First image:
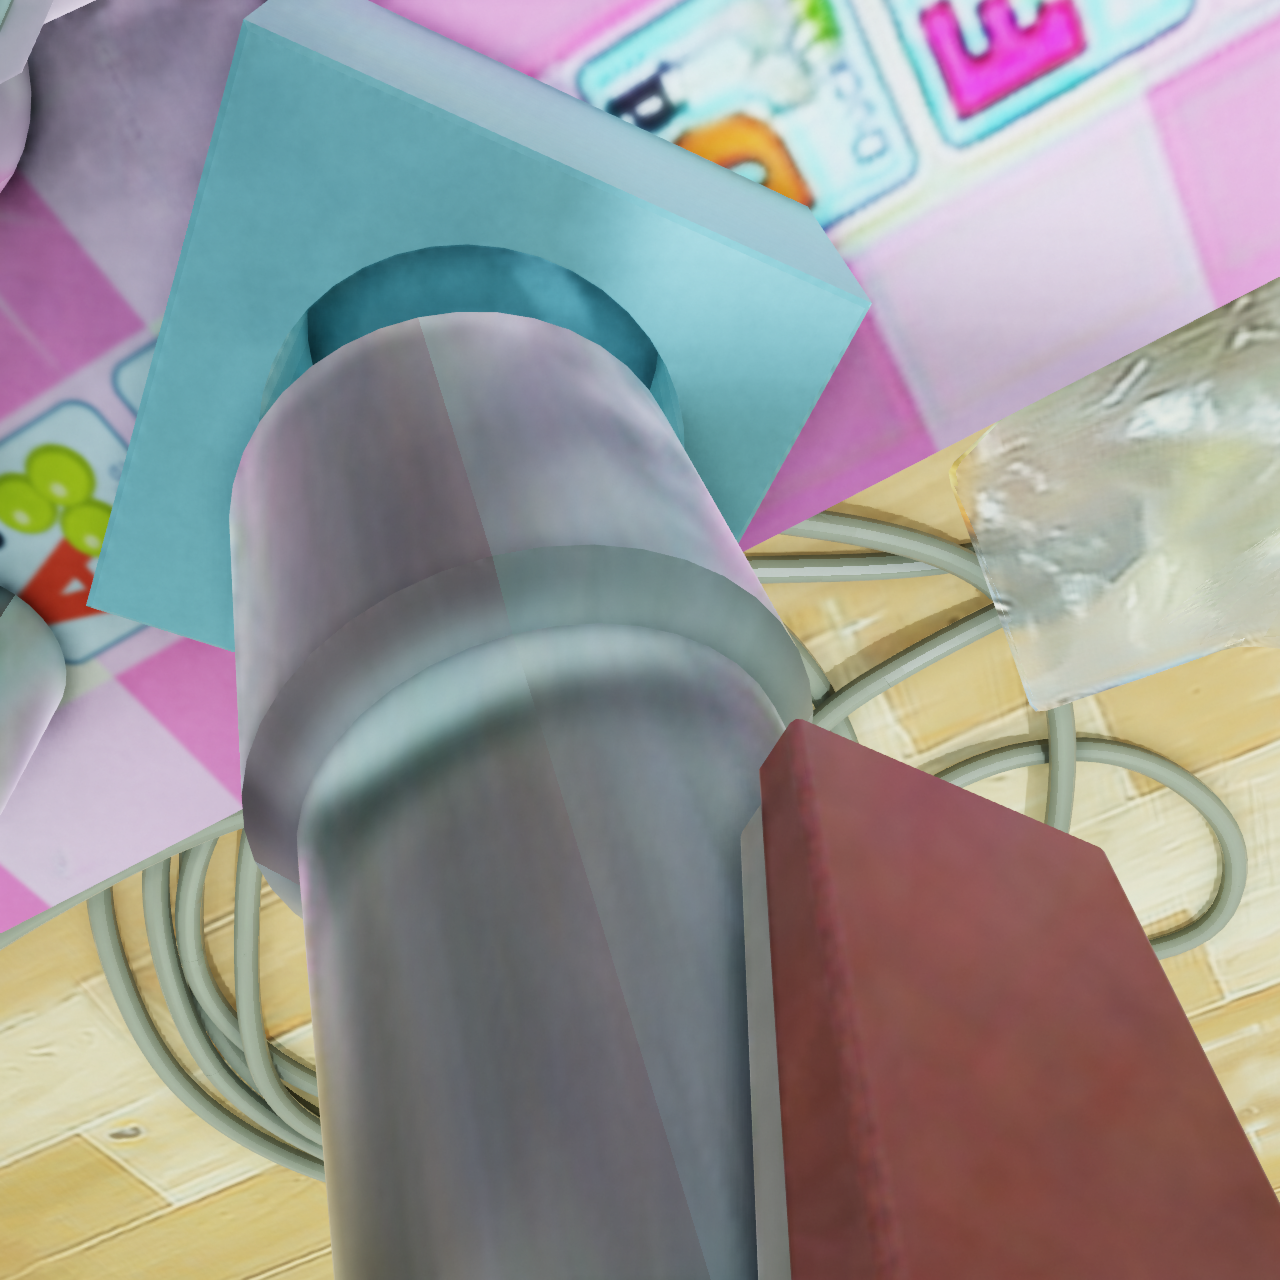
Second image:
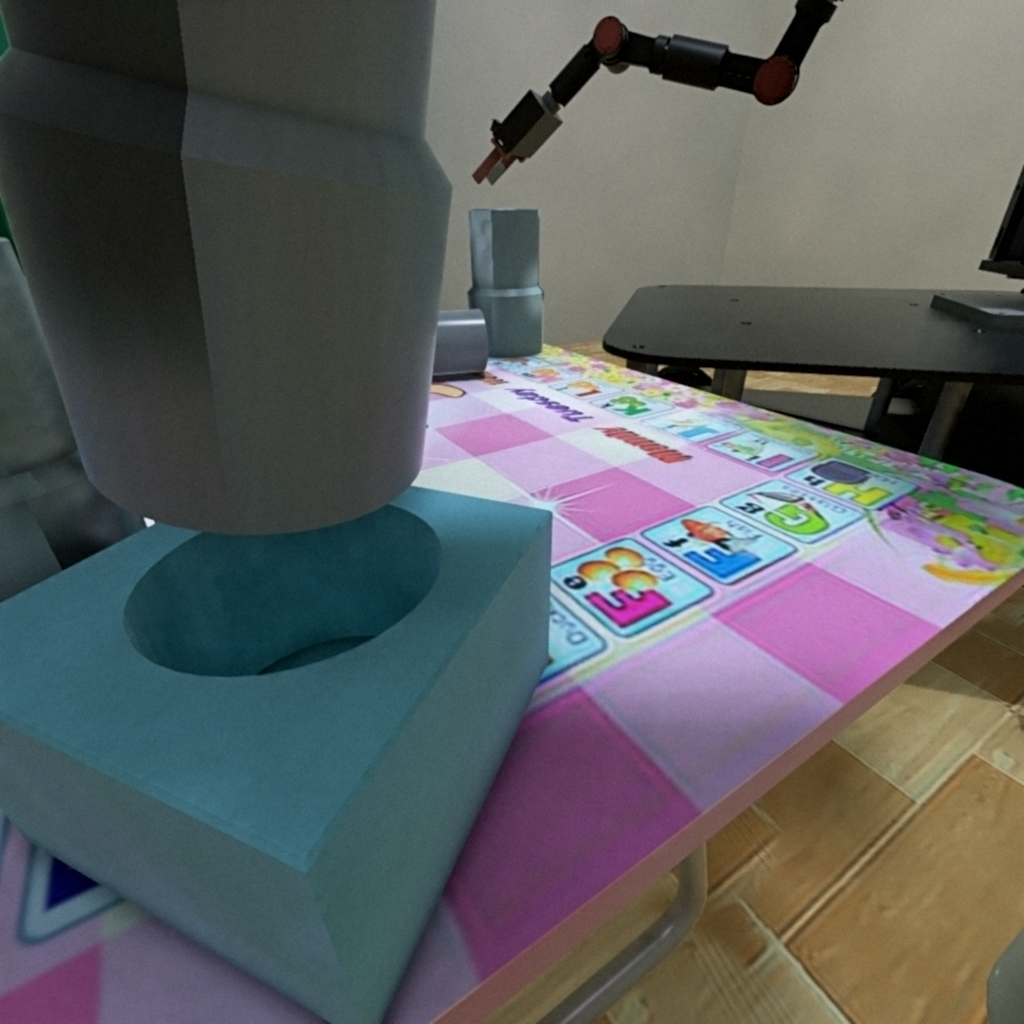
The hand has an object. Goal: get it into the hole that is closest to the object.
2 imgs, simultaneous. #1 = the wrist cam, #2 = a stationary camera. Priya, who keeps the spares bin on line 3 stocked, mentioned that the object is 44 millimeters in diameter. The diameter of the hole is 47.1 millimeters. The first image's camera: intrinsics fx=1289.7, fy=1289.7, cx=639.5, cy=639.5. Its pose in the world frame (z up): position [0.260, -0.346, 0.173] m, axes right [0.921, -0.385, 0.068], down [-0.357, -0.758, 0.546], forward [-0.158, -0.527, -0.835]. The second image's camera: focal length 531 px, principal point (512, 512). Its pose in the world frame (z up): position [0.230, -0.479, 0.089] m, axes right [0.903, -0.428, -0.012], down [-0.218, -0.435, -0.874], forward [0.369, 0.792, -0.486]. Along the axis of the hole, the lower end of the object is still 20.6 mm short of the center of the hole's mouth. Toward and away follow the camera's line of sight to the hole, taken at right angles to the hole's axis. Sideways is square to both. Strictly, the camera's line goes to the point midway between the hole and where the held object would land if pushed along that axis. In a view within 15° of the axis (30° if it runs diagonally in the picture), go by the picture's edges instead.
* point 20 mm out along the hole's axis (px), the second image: (266, 451)
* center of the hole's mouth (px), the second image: (295, 566)
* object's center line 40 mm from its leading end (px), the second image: (246, 103)
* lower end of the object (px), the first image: (465, 523)
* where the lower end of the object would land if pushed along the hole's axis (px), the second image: (300, 558)
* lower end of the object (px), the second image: (271, 441)
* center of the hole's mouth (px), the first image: (475, 456)
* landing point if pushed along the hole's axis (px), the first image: (474, 436)
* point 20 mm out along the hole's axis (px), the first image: (467, 542)
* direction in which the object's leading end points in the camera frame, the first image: [-0.26, -0.61, 0.74]
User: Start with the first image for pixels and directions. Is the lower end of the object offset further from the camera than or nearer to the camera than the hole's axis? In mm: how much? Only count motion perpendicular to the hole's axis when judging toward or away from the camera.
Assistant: nearer, 2 mm
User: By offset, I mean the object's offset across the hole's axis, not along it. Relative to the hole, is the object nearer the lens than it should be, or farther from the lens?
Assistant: Nearer
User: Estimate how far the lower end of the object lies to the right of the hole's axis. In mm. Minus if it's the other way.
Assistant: 0
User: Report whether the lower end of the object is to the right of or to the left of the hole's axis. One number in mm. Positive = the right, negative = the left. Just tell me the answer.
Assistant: 0
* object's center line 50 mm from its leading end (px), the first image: (582, 920)
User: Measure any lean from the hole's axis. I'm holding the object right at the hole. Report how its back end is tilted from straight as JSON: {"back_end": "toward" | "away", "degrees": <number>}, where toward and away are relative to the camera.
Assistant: {"back_end": "away", "degrees": 4}
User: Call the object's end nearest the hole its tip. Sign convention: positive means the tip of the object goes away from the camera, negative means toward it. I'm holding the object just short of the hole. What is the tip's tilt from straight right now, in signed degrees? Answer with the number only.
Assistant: -4
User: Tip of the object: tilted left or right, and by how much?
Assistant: Left by 12°
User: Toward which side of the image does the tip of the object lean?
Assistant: Left
